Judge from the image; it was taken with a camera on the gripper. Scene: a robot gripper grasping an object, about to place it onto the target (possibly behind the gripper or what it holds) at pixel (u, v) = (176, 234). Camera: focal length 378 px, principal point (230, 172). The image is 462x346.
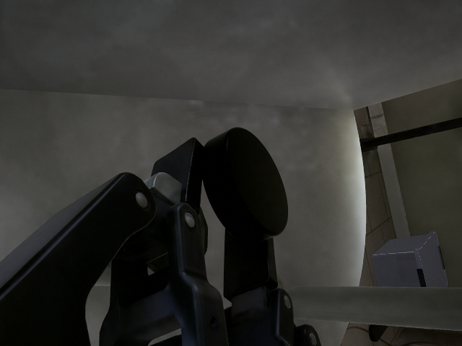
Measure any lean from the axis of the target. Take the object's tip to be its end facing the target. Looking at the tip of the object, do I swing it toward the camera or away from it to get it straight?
Away
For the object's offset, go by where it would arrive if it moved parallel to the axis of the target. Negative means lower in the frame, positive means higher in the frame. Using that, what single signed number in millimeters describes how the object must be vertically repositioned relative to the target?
-14.3 mm
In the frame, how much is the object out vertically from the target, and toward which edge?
14.3 mm, toward the top edge
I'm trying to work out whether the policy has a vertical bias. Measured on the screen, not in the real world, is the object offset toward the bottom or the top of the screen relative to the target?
Top
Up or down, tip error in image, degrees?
Down 11°
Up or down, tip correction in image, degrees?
Up 11°
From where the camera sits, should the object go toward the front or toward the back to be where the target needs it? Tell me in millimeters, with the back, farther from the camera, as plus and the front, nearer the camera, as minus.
-10.4 mm
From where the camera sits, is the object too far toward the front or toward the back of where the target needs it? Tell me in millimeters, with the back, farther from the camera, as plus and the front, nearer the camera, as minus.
+10.4 mm
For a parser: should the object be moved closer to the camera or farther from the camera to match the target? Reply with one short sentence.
It should be moved closer to the camera.
